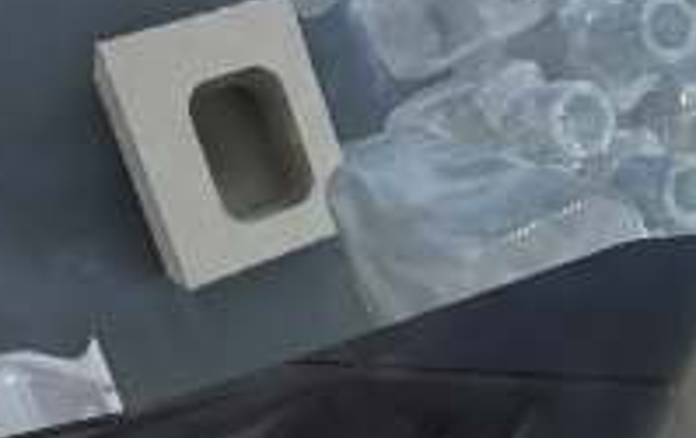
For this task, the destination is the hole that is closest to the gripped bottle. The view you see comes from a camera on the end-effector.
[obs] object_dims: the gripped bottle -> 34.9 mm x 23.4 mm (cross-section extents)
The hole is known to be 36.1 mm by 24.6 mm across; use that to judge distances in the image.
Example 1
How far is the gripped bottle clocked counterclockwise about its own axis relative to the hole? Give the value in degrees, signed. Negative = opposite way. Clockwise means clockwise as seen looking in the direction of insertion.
5
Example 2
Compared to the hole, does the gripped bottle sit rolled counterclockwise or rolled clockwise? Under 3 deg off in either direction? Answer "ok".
counterclockwise
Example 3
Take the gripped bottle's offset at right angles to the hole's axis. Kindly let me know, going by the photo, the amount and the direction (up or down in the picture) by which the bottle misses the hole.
Down, 20.4 mm
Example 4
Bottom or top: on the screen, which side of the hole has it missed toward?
bottom
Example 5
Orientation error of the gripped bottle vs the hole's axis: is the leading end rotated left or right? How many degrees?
right, 6 deg
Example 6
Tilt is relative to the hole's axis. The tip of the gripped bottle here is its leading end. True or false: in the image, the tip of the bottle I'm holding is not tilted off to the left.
True
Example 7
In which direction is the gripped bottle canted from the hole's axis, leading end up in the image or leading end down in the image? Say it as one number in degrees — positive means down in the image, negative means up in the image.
-11
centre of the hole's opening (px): x=252, y=144
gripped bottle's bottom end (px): x=406, y=234
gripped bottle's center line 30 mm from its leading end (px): x=470, y=282
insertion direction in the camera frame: [-0.32, -0.02, 0.95]
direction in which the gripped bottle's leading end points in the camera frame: [-0.21, -0.22, 0.95]
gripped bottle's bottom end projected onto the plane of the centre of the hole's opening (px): x=311, y=227
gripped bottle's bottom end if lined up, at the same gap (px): x=326, y=114
